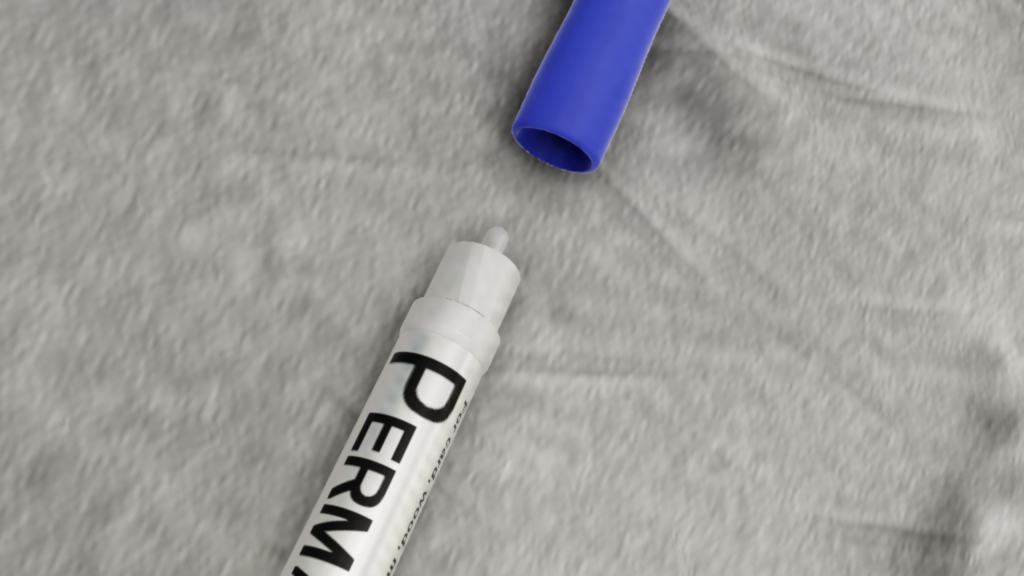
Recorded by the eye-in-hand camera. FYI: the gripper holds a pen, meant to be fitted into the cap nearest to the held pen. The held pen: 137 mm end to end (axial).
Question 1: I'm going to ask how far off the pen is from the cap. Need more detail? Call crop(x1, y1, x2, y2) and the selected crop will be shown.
crop(260, 0, 820, 560)
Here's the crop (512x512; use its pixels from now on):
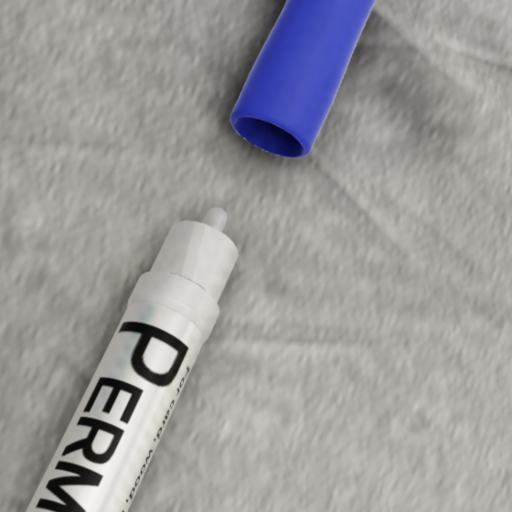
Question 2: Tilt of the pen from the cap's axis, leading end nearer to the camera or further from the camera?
Further
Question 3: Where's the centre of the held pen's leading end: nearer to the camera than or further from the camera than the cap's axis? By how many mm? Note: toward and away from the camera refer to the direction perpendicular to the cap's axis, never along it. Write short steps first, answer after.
Leading end at (220, 209), cap at (268, 137)
Gap along the axis ≈ 18.2 mm
Pushed straight in, it lands at (260, 123)
Its miss has a component of 9.2 px nearer to the camera
Scale that way ≈ 1.93 px/mm
Offset = 9.2 / 1.93 = 4.8 mm
Answer: 4.8 mm nearer
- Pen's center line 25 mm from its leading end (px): (166, 324)
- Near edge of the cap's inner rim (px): (274, 124)
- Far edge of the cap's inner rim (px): (263, 149)
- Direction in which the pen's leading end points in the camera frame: [0.36, -0.80, 0.48]
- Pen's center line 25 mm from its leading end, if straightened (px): (162, 334)
